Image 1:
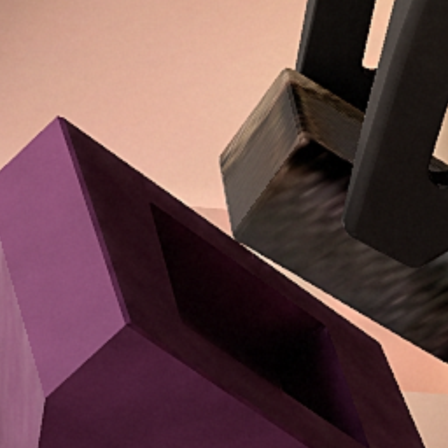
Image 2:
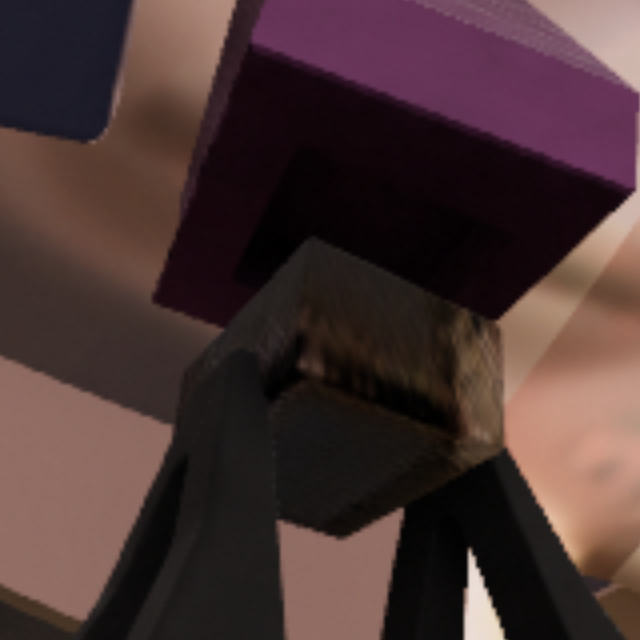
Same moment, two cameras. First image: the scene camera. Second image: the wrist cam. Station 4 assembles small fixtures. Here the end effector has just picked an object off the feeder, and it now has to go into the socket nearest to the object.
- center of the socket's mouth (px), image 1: (258, 324)
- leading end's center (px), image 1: (329, 262)
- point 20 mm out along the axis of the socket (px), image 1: (347, 244)
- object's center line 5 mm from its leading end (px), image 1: (348, 238)
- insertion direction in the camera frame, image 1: [-0.70, 0.66, 0.27]
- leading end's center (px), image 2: (333, 348)
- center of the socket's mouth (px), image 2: (360, 260)
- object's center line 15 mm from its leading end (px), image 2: (323, 438)
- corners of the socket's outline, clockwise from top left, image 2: (298, 143), (526, 227), (407, 348), (225, 284)
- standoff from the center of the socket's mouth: 16.1 mm
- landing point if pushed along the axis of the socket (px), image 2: (356, 257)
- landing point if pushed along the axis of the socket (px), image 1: (258, 326)
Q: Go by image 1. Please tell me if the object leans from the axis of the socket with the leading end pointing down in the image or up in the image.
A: down
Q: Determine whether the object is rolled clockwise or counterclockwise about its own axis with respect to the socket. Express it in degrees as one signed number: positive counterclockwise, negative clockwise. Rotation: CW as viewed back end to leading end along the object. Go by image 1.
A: -10.8
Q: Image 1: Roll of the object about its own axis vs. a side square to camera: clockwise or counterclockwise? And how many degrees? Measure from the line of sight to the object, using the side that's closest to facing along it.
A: 24.6° counterclockwise
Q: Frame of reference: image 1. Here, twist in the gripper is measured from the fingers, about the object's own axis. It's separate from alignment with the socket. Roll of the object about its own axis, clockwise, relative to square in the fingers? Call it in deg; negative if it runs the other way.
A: +0.4
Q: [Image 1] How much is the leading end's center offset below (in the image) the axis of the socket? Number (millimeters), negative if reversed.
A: +0.3
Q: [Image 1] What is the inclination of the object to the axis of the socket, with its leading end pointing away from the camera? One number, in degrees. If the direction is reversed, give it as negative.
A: +1.0
